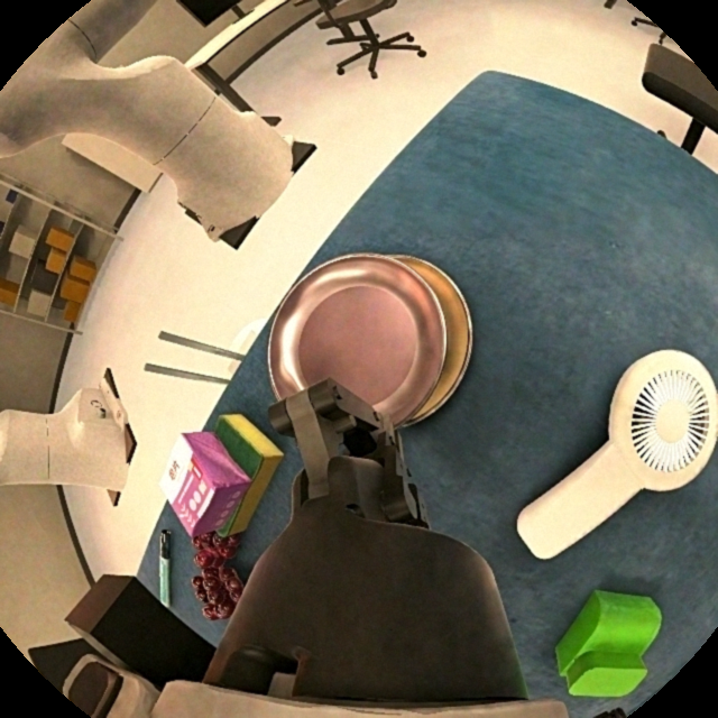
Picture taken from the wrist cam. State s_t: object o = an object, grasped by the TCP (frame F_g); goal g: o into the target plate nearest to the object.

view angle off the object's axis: 25 degrees

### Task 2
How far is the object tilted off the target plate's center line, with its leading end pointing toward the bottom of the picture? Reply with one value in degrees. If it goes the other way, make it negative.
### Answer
-1

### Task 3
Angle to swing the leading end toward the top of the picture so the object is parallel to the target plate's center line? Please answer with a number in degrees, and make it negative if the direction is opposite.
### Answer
-1
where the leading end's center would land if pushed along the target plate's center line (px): (358, 348)
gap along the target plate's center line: 8.4 mm
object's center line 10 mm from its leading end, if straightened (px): (347, 342)
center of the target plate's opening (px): (378, 336)
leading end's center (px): (353, 345)
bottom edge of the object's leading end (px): (354, 421)
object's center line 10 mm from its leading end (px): (348, 342)

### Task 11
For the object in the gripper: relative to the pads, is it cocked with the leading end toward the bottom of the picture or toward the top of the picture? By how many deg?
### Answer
down, 26 degrees

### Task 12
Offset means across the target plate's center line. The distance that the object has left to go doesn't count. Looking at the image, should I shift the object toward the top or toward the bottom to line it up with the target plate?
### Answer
Shift it toward the top of the image.

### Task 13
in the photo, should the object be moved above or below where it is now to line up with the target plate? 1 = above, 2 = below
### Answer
1
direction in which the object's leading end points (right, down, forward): [0.35, 0.16, 0.92]
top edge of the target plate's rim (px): (376, 258)
